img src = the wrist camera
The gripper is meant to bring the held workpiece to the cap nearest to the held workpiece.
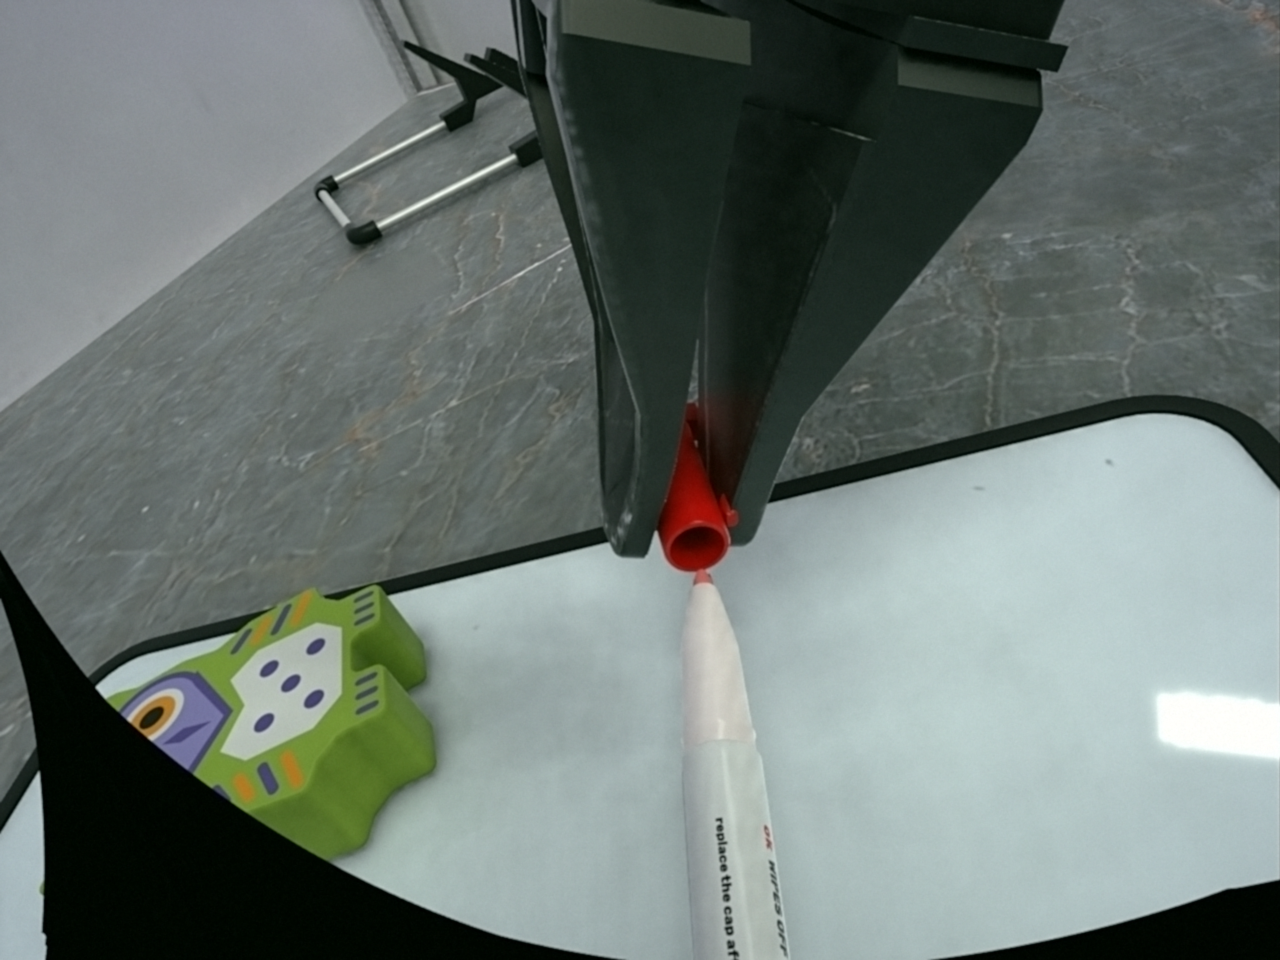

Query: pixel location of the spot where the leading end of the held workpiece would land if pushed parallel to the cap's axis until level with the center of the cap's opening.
(697, 557)
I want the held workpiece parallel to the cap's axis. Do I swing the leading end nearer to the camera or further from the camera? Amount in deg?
Further, 1 degree
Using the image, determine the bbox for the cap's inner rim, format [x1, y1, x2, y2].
[669, 526, 724, 568]
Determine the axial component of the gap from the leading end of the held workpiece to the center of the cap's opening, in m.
0.003 m
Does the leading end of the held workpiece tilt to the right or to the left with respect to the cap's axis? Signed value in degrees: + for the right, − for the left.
+9
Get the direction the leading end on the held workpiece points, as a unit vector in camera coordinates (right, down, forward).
[-0.02, -0.64, 0.77]
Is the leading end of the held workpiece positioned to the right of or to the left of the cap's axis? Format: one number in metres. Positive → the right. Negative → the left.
0.000
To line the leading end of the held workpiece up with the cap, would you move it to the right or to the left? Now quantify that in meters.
0.000 m
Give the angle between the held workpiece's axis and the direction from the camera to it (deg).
46 degrees
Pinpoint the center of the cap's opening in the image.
(697, 547)
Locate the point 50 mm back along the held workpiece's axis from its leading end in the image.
(736, 903)
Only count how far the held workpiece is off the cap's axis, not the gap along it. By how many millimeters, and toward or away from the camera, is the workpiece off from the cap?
2 mm away from the camera.
